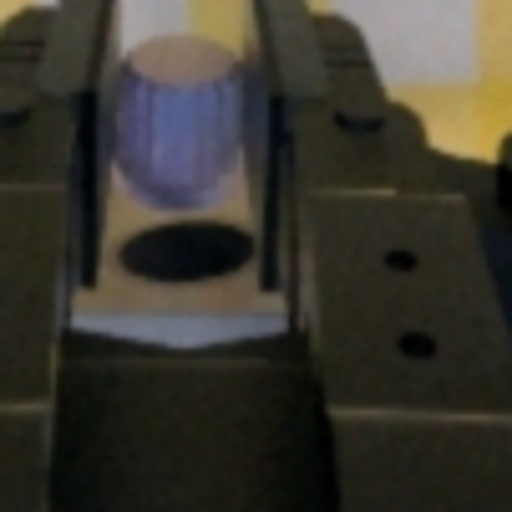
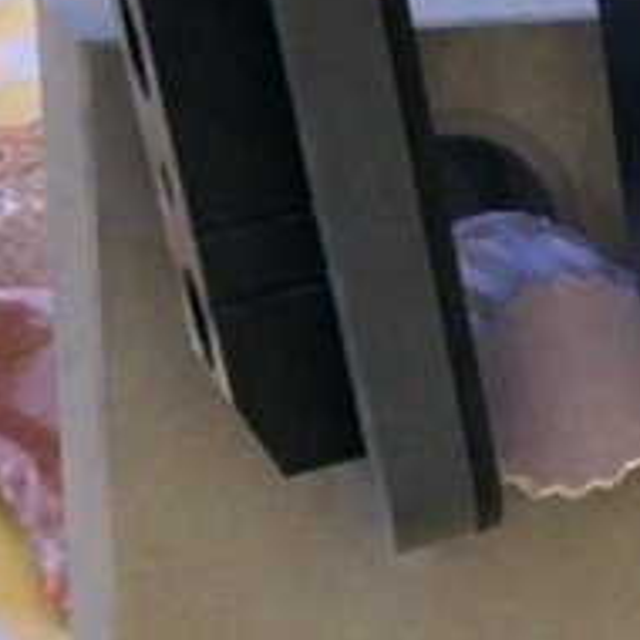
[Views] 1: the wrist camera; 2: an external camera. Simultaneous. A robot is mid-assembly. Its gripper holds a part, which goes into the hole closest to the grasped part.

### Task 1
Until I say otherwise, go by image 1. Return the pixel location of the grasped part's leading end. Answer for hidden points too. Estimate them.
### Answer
(179, 172)
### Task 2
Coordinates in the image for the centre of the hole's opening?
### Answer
(188, 250)
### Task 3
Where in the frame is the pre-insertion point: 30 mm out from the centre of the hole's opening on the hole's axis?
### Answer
(173, 18)
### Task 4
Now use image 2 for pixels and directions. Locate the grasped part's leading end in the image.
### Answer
(502, 339)
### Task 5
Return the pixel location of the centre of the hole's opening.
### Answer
(442, 260)
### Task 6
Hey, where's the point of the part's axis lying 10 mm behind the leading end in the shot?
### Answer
(543, 364)
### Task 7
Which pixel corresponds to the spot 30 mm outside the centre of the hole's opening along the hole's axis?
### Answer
(616, 422)
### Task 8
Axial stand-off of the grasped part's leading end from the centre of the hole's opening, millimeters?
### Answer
9 mm
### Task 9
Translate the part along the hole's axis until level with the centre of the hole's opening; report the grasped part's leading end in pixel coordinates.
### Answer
(454, 293)
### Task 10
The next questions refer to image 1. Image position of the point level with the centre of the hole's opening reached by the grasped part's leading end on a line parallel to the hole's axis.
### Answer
(183, 241)
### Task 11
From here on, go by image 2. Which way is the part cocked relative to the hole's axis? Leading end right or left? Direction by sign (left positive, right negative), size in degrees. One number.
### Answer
-6
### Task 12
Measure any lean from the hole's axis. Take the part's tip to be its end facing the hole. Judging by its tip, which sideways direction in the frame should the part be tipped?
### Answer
Left
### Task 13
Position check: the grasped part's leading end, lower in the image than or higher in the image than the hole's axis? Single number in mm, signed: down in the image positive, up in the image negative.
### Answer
3
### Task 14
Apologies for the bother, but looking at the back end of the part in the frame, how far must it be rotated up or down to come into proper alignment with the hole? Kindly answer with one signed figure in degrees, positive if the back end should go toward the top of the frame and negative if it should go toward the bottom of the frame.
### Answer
-12°
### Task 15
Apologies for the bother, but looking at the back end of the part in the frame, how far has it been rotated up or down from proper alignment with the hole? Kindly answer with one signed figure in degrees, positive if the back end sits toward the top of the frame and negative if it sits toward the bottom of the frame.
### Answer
+12°
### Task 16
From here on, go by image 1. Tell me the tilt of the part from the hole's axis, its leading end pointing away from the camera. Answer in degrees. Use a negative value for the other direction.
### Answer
13
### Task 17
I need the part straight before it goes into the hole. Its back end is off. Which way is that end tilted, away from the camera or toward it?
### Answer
Toward the camera.
